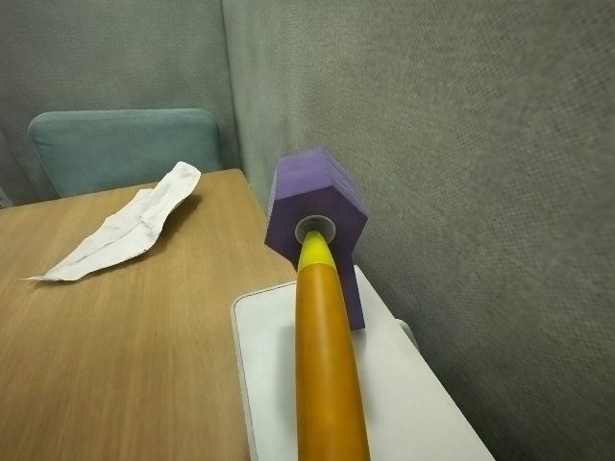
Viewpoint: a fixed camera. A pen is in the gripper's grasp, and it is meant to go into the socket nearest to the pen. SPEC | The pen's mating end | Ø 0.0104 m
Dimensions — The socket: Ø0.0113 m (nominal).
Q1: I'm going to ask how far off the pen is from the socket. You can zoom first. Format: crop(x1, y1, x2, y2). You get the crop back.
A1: crop(240, 170, 400, 330)
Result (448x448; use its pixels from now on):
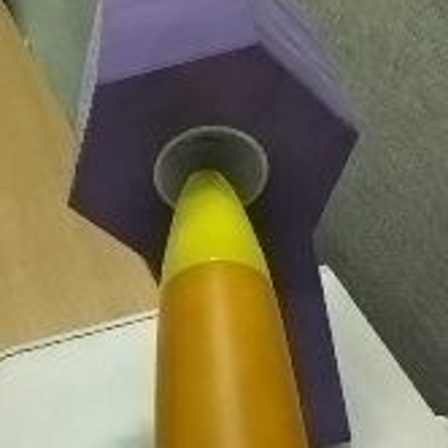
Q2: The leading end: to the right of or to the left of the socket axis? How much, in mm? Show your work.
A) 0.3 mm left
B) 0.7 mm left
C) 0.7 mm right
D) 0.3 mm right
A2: Leading end at [205, 182], socket at [211, 173]
Gap along the axis ≈ 0.9 mm
Pushed straight in, it lands at [205, 178]
Its miss has a component of 6.2 px to the left
Scale that way ≈ 9.14 px/mm
Offset = 6.2 / 9.14 = 0.7 mm
So: B
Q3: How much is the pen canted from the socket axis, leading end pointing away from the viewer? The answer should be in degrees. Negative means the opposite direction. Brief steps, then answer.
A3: If it were straight, the pen would be seen about 37° from end-on
It's seen about 43° from end-on
Its tail end leans 43 - 37 = 6° away from the viewer, so its leading end points toward the viewer
So: -6
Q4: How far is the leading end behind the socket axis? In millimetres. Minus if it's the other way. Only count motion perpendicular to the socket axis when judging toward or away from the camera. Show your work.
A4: Leading end at [205, 182], socket at [211, 173]
Gap along the axis ≈ 0.9 mm
Pushed straight in, it lands at [205, 178]
Its miss has a component of 3.8 px away from the viewer
Scale that way ≈ 7.26 px/mm
Offset = 3.8 / 7.26 = 0.5 mm
So: 0.5
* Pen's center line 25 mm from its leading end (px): [226, 381]
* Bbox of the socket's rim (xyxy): [159, 130, 262, 213]
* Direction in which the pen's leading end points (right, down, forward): [-0.05, -0.66, 0.75]
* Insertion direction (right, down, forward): [-0.05, -0.59, 0.81]
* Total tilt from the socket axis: 5°
